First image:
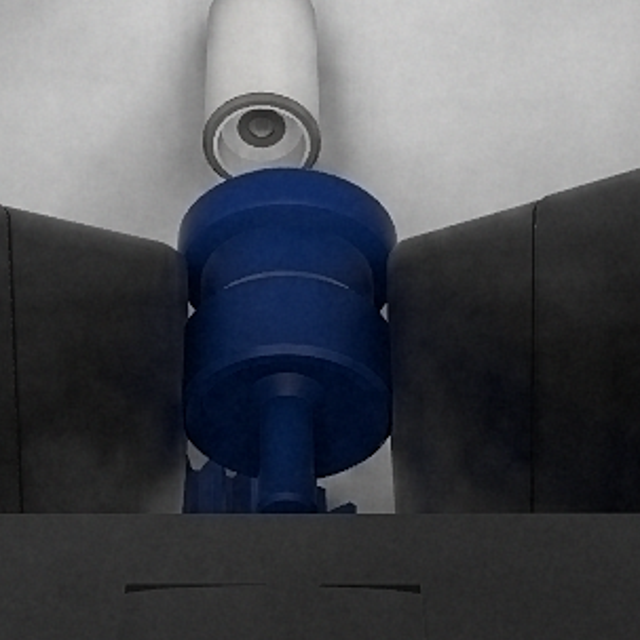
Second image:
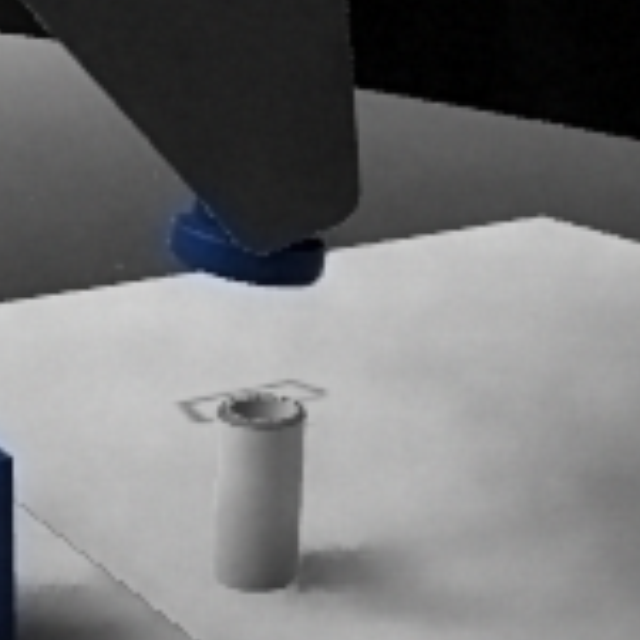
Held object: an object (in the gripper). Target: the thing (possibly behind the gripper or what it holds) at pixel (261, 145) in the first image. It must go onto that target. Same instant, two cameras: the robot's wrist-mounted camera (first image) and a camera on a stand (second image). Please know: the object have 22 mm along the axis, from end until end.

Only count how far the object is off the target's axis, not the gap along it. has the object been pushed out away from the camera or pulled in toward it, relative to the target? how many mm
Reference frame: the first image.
pulled in toward the camera, 1.6 mm

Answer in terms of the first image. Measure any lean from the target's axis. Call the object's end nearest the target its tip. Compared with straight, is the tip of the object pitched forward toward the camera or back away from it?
The tip is pitched forward toward the camera.

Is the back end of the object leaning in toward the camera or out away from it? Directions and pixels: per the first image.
away

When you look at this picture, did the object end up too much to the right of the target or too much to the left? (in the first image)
right

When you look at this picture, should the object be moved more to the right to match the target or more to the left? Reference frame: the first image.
left

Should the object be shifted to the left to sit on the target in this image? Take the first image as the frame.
Yes
